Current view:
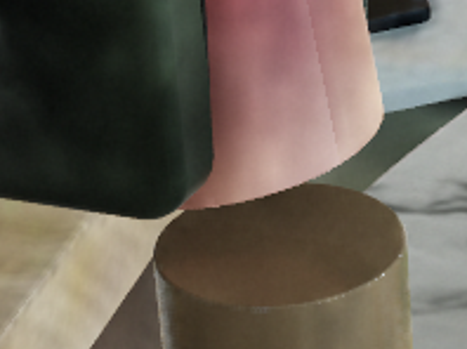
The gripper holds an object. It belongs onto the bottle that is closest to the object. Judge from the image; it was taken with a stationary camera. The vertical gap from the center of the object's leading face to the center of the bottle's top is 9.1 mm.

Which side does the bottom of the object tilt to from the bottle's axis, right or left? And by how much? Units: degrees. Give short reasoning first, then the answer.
Bottom at [235, 140]
10 mm back along its center line: [208, 29]
If it were straight, that would be at [226, 30]
The difference has a component of 17.7 px left
At about 12.43 px/mm, that's 17.7 / 12.43 = 1.4 mm
Its back end leans asin(1.4 / 10) = 8° that way, so its bottom points right
Answer: right, 8 degrees
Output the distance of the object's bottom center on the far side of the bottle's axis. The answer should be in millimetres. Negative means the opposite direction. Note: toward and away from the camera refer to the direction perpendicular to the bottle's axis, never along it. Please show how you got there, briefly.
Bottom at [235, 140], bottle at [279, 241]
Gap along the axis ≈ 9.1 mm
Pushed straight on, it lands at [244, 237]
Its miss has a component of 7.0 px to the far side
Scale that way ≈ 5.84 px/mm
Offset = 7.0 / 5.84 = 1.2 mm
Answer: +1.2
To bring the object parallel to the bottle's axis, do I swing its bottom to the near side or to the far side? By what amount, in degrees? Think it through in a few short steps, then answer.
Bottom at [235, 140]
10 mm back along its center line: [208, 29]
If it were straight, that would be at [226, 30]
The difference has a component of 3.5 px to the far side
At about 5.05 px/mm, that's 3.5 / 5.05 = 0.7 mm
Its back end leans asin(0.7 / 10) = 4° that way, so its bottom points to the near side
Answer: far side, 4 degrees
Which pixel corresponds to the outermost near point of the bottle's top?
[286, 307]
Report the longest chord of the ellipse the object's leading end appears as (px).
303 px
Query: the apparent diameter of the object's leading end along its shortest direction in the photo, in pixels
117 px
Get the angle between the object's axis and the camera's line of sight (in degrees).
68 degrees
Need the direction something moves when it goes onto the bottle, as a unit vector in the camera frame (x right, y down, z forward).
[0.05, 0.91, 0.41]
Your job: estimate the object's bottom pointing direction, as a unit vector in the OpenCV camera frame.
[0.20, 0.92, 0.35]
